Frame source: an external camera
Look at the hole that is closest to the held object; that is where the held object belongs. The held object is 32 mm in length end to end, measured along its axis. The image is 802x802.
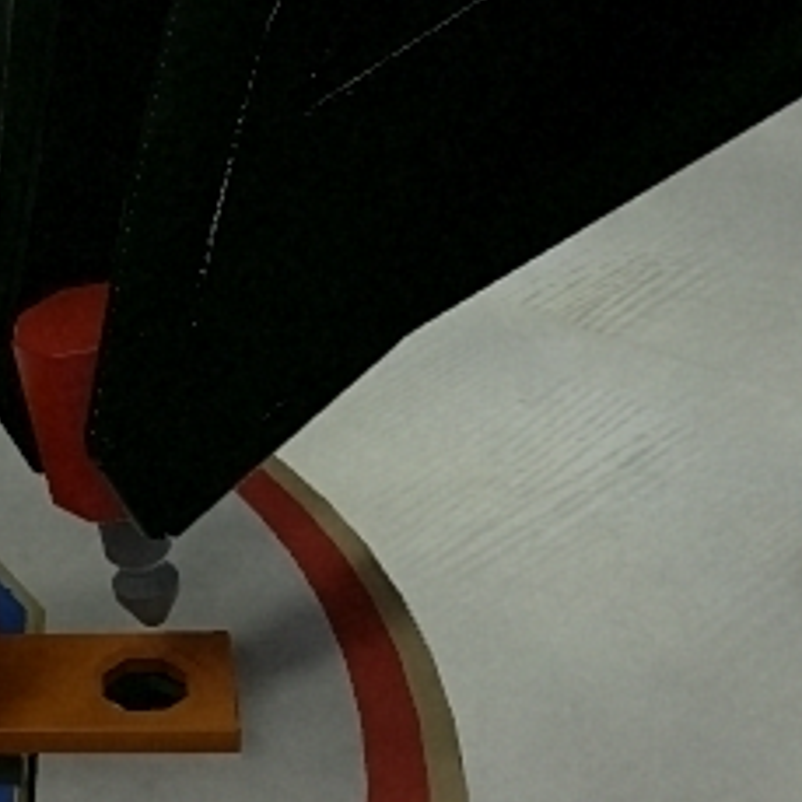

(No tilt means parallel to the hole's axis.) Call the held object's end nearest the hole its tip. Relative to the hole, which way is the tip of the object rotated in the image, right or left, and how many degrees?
Right, 8 degrees
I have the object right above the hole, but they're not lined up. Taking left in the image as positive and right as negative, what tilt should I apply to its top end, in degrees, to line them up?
-8°
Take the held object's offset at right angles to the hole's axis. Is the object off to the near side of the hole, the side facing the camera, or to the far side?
far
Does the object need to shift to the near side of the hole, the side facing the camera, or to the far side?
near
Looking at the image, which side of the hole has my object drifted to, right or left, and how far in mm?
Right, 1.1 mm
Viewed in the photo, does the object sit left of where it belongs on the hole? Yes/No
No
